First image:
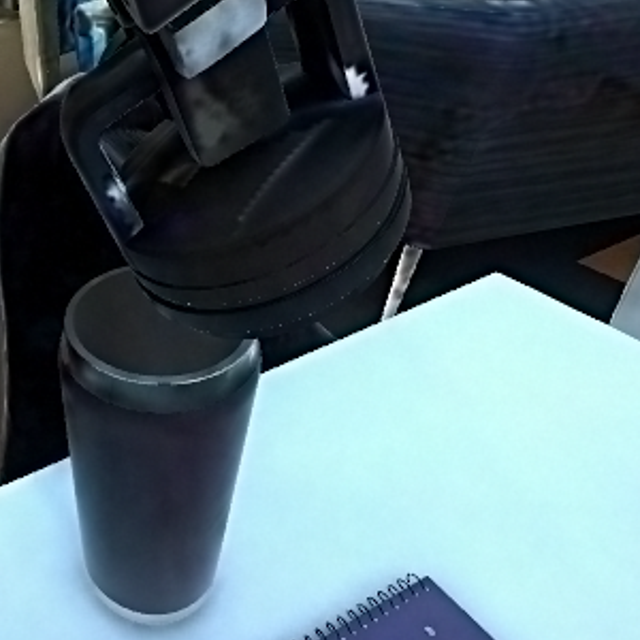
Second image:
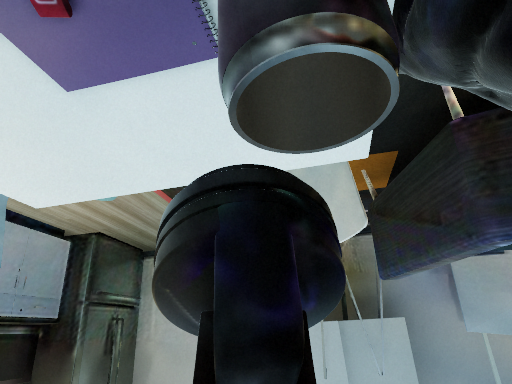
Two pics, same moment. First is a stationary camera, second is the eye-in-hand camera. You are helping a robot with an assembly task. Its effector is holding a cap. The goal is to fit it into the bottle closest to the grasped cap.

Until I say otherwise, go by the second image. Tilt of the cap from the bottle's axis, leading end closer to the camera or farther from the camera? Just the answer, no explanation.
Farther
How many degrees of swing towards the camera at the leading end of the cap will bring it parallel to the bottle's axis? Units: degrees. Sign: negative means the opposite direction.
27
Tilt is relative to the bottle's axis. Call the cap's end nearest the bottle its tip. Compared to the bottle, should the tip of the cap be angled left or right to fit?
Right.
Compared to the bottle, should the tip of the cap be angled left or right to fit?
Right.
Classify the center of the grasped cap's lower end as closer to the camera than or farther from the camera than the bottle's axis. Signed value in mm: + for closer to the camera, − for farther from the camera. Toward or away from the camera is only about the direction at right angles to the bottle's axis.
-19
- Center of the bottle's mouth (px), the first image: [157, 315]
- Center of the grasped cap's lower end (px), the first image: [266, 248]
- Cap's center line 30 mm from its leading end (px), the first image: [235, 175]
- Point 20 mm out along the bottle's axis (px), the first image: [159, 275]
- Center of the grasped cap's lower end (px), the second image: [247, 225]
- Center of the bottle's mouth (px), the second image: [311, 111]
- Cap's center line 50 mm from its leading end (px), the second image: [251, 326]
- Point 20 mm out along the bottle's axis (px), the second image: [317, 148]
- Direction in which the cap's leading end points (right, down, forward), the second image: [-0.05, -0.63, 0.77]
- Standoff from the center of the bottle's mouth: 47 mm
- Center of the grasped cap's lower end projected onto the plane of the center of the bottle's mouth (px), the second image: [243, 140]
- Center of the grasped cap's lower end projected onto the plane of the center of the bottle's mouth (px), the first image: [245, 356]
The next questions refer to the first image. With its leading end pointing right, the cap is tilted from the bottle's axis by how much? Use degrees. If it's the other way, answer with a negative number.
24
